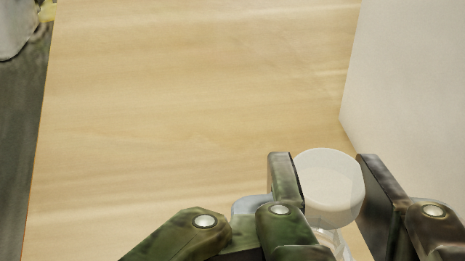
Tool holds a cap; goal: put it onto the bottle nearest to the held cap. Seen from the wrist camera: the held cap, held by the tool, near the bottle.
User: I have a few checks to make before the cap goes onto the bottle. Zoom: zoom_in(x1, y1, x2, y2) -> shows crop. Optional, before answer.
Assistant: zoom_in(240, 111, 390, 261)
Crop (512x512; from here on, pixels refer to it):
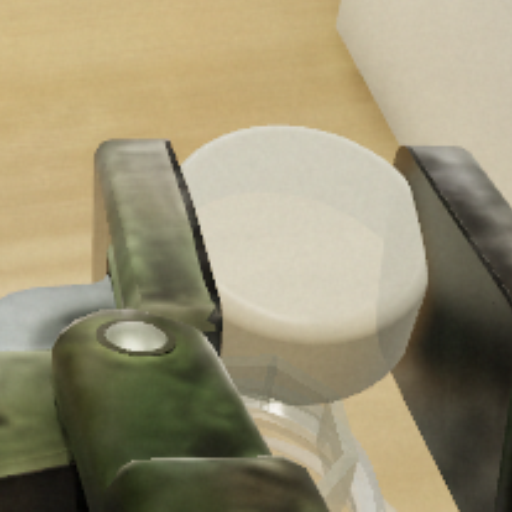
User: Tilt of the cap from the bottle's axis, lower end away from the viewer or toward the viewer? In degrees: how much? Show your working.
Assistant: If it were straight, the cap would be seen about 43° from end-on
It's seen about 38° from end-on
Its top leans 43 - 38 = 5° toward the viewer, so its lower end points away from the viewer
Answer: 5° away
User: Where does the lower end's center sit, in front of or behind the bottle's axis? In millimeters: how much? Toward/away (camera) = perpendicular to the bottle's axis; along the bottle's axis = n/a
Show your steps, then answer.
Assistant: Lower end at (281, 293), bottle at (256, 429)
Gap along the axis ≈ 13.9 mm
Pushed straight on, it lands at (262, 385)
Its miss has a component of 44.5 px away from the viewer
Scale that way ≈ 7.8 px/mm
Offset = 44.5 / 7.8 = 5.7 mm
Answer: 5.7 mm behind
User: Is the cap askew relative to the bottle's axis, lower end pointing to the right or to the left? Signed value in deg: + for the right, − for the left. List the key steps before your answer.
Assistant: Lower end at (281, 293)
10 mm back along its center line: (297, 228)
If it were straight, that would be at (295, 220)
The difference has a component of 2.6 px to the right
At about 11.05 px/mm, that's 2.6 / 11.05 = 0.2 mm
Its top leans asin(0.2 / 10) = 1° that way, so its lower end points to the left
Answer: -1
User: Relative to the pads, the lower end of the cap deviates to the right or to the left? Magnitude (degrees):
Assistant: 1° right
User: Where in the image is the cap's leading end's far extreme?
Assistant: (301, 196)
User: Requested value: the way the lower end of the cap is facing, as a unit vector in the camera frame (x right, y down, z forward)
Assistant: [-0.02, 0.70, 0.72]
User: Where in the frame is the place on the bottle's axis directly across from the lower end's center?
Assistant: (274, 337)
